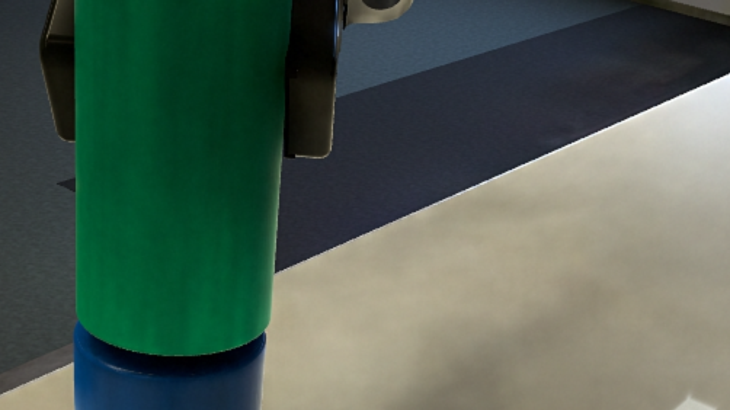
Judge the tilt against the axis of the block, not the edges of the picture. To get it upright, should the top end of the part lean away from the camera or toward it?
toward
